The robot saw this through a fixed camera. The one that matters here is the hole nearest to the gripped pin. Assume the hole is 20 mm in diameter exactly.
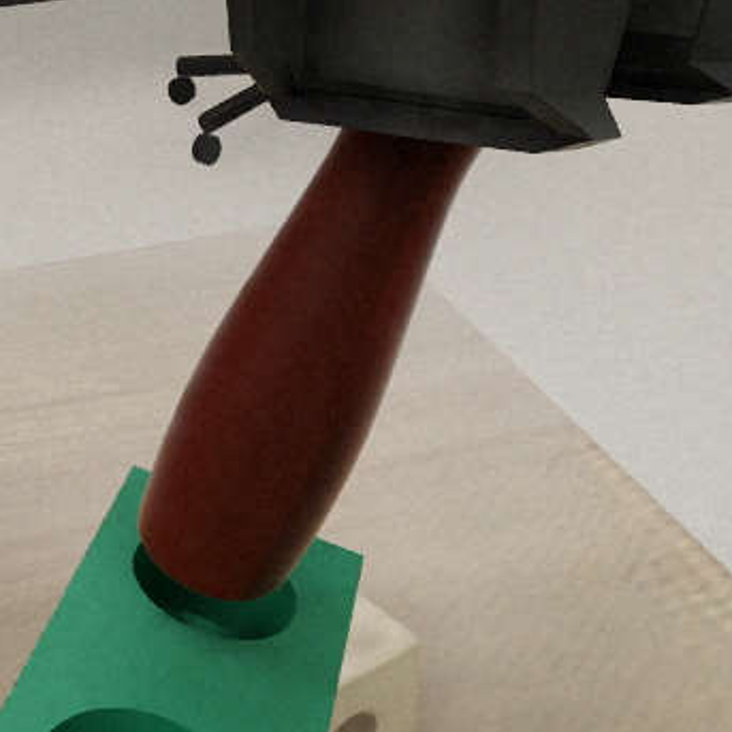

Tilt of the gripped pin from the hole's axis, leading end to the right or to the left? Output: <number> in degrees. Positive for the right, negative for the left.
-4
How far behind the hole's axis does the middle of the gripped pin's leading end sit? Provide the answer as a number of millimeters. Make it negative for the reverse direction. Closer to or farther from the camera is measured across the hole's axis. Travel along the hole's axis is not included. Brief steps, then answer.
Leading end at (212,545), hole at (216,581)
Gap along the axis ≈ 6.7 mm
Pushed straight in, it lands at (194,591)
Its miss has a component of 16.7 px toward the viewer
Scale that way ≈ 5.03 px/mm
Offset = 16.7 / 5.03 = 3.3 mm
Final answer: -3.3
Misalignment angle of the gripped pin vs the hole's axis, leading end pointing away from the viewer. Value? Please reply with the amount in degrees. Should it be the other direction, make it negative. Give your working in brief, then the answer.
Leading end at (212,545)
30 mm back along its center line: (320,323)
If it were straight, that would be at (307,302)
The difference has a component of 13.1 px toward the viewer
At about 4.12 px/mm, that's 13.1 / 4.12 = 3.2 mm
Its tail end leans asin(3.2 / 30) = 6° that way, so its leading end points away from the viewer
Final answer: 6
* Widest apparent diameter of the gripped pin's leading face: 163 px
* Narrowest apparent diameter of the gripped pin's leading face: 103 px
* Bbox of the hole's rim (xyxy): [132, 528, 297, 640]
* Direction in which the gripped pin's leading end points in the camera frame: [-0.33, 0.65, 0.68]
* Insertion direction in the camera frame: [-0.30, 0.74, 0.60]
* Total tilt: 7°
